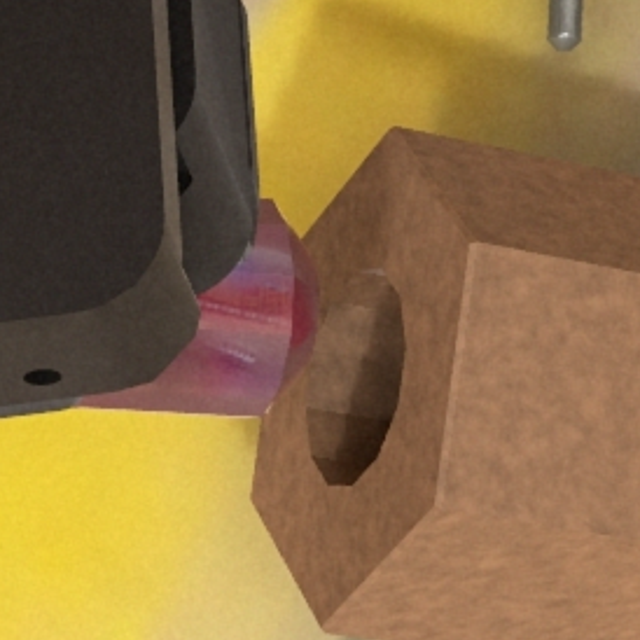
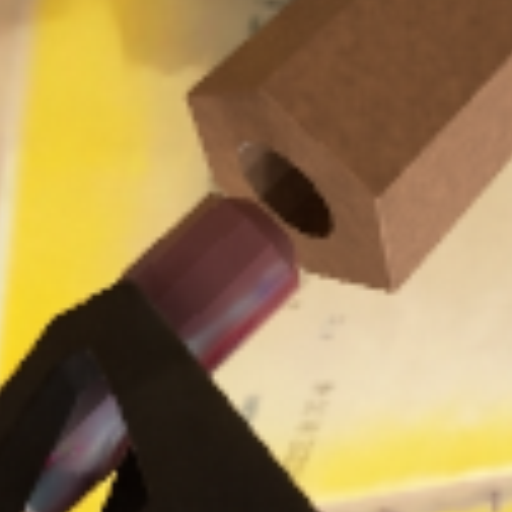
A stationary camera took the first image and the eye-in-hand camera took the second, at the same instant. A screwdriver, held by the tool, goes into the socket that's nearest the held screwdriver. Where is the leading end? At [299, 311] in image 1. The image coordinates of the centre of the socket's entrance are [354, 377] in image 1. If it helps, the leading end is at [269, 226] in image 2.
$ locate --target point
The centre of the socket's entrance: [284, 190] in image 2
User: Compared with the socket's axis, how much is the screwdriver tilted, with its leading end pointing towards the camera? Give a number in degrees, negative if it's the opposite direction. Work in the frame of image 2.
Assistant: +8
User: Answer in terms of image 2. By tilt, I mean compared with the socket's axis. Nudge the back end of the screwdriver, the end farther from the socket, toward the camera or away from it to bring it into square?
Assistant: Toward the camera
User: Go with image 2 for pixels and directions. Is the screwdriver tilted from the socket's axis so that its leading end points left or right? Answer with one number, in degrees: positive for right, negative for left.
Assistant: +2
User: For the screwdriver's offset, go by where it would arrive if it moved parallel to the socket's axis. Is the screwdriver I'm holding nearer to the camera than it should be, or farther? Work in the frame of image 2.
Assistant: It's nearer than it should be.
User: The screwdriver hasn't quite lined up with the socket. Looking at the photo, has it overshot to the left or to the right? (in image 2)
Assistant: It has overshot to the right.
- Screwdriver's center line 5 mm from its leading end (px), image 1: [248, 308]
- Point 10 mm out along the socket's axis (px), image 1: [260, 361]
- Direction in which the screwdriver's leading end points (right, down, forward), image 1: [0.94, 0.06, 0.34]
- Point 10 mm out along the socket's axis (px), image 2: [245, 229]
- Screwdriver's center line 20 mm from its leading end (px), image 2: [178, 312]
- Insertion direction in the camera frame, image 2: [0.70, -0.58, 0.41]
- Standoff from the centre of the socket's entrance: 0.94 cm
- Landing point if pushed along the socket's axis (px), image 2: [307, 188]
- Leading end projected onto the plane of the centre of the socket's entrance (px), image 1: [388, 328]
